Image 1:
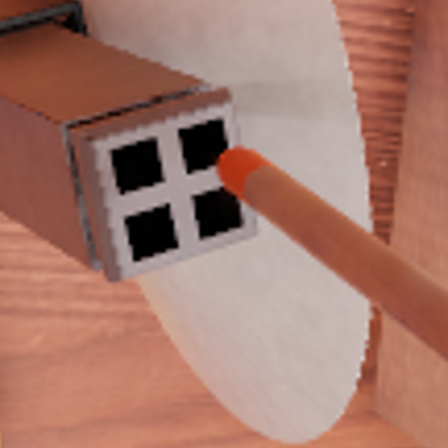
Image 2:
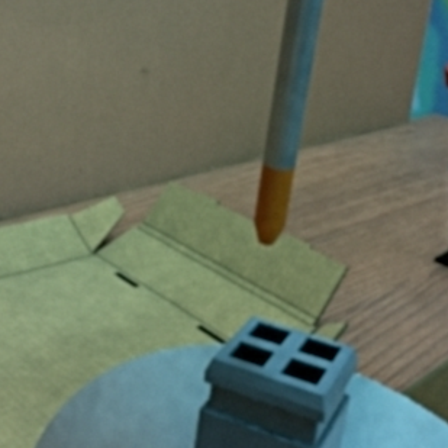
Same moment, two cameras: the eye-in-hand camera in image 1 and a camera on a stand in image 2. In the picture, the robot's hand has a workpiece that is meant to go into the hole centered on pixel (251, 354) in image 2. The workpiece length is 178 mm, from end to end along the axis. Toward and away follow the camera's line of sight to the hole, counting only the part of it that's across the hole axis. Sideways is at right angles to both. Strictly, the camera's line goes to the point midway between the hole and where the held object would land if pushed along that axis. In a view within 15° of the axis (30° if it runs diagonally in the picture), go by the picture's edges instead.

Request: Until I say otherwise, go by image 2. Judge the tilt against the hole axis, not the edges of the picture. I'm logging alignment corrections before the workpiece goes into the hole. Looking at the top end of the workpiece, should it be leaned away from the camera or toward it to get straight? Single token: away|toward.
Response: away
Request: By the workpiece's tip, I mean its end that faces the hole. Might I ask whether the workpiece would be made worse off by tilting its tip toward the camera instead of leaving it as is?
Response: No
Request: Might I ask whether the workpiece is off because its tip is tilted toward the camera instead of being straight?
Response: No
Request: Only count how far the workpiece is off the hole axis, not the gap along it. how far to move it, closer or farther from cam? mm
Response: closer, 7 mm
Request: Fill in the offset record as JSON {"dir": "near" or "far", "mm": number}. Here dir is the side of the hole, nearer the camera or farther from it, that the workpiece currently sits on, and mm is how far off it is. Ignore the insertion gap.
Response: {"dir": "far", "mm": 7}
